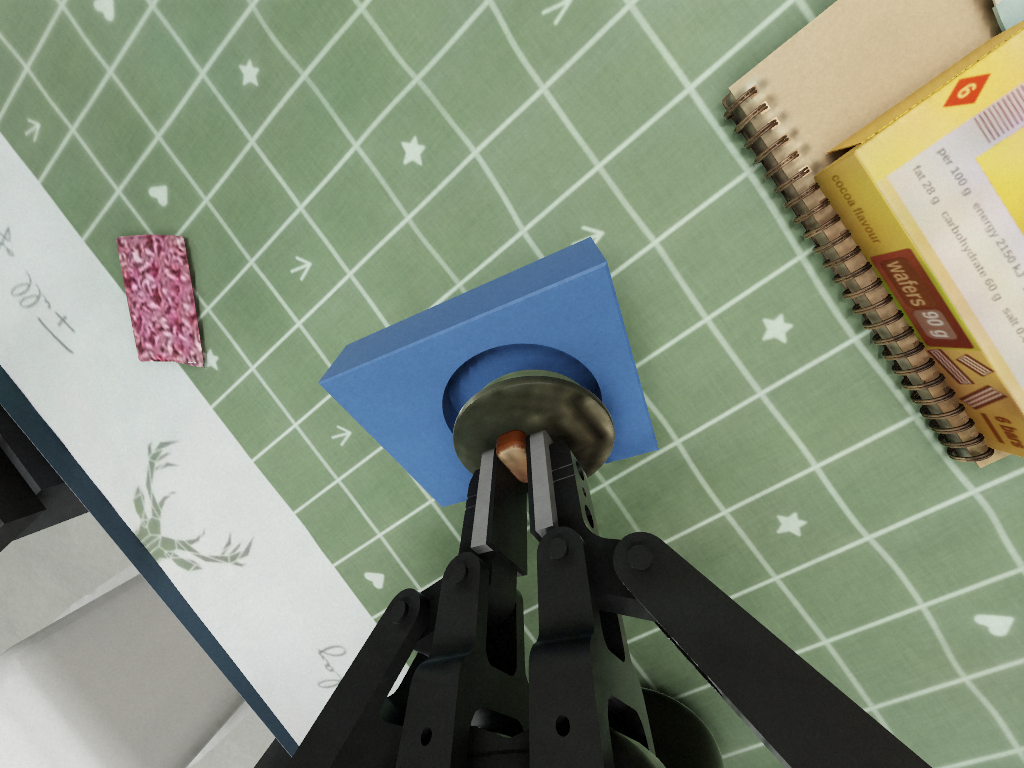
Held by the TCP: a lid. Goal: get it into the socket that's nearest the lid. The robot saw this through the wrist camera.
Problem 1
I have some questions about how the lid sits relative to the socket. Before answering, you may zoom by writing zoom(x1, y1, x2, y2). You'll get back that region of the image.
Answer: zoom(360, 260, 640, 540)
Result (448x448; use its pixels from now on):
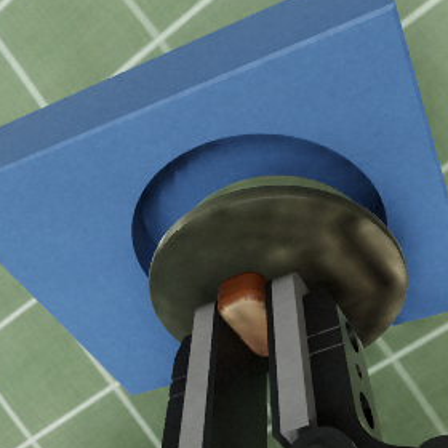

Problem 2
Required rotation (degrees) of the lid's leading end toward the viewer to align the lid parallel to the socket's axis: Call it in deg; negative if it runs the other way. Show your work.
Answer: If it were straight, the lid would be seen about 43° from end-on
It's seen about 44° from end-on
Its tail end leans 44 - 43 = 1° away from the viewer, so its leading end points toward the viewer
Final answer: -1

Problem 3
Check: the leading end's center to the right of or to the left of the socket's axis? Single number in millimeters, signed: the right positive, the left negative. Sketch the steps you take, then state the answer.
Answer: Leading end at (275, 254), socket at (259, 243)
Gap along the axis ≈ 1.4 mm
Pushed straight in, it lands at (275, 250)
Its miss has a component of 15.7 px to the right
Scale that way ≈ 4.0 px/mm
Offset = 15.7 / 4.0 = 3.9 mm
Final answer: 3.9

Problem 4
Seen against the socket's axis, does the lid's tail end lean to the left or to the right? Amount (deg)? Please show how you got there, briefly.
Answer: Leading end at (275, 254)
10 mm back along its center line: (276, 283)
If it were straight, that would be at (276, 283)
The difference has a component of 0.4 px to the left
At about 4.26 px/mm, that's 0.4 / 4.26 = 0.1 mm
Its tail end leans asin(0.1 / 10) = 1° that way, so its leading end points to the right
Final answer: Left, 1 deg

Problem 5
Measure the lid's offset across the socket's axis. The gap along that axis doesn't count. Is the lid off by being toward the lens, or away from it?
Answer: Away from the lens, 2.7 mm.

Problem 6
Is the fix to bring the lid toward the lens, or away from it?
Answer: Toward the lens, 2.7 mm.
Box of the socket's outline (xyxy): [131, 134, 387, 325]
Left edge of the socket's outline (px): (133, 247)
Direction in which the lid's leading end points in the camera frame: [0.02, -0.61, 0.79]
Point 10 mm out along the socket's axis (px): (259, 272)
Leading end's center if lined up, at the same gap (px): (259, 247)
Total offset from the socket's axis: 4.8 mm
